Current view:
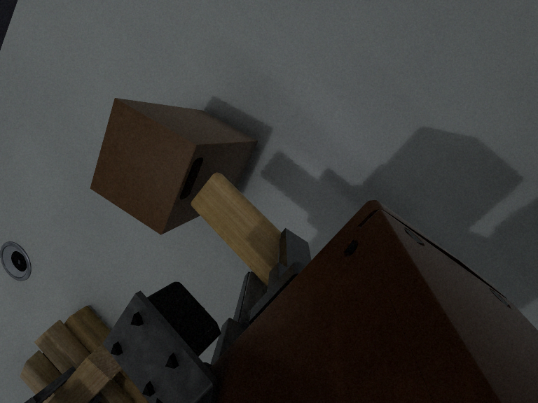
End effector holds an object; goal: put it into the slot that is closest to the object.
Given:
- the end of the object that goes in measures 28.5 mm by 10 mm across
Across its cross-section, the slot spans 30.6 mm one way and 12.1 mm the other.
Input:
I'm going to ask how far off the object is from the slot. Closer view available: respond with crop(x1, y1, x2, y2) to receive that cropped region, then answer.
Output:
crop(130, 100, 320, 290)
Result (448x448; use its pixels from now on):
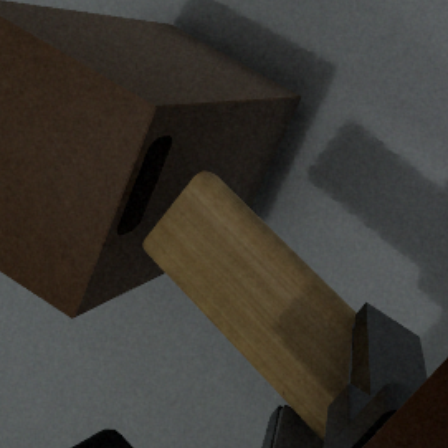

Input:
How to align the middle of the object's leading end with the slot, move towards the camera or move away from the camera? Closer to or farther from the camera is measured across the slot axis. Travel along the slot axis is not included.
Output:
towards

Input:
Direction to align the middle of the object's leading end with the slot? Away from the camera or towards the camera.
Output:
towards

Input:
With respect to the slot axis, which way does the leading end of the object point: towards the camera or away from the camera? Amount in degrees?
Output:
4.9° away

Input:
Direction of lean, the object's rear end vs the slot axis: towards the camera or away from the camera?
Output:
towards

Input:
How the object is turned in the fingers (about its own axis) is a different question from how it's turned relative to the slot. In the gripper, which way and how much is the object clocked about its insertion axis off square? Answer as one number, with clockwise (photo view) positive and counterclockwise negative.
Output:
10.5°

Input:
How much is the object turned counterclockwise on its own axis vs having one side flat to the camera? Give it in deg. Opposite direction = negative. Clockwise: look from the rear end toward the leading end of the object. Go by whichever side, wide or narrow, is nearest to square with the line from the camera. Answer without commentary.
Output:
19.5

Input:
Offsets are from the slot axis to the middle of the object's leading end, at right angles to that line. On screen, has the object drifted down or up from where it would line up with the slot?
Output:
Down

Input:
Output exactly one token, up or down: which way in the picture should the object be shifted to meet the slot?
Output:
up

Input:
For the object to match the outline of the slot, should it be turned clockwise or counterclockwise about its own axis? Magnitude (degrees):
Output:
10.2° counterclockwise

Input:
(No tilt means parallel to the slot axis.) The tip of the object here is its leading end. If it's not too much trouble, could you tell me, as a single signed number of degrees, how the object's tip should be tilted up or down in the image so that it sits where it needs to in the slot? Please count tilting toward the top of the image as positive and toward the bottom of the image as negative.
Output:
-13.2°

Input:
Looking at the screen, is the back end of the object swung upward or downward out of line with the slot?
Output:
downward

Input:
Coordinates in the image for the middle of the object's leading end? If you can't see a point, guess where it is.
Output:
(176, 208)

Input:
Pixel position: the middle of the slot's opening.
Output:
(144, 186)

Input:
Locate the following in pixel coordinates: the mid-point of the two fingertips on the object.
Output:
(342, 380)

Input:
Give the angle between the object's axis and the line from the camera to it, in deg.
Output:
64.8

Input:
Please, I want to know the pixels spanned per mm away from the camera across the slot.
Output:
1.5

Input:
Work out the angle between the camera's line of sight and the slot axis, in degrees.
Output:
65.9

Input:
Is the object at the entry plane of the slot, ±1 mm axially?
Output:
no

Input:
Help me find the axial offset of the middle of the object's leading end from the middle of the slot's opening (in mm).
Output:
10

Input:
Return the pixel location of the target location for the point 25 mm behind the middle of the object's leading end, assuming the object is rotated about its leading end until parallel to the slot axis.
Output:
(252, 254)
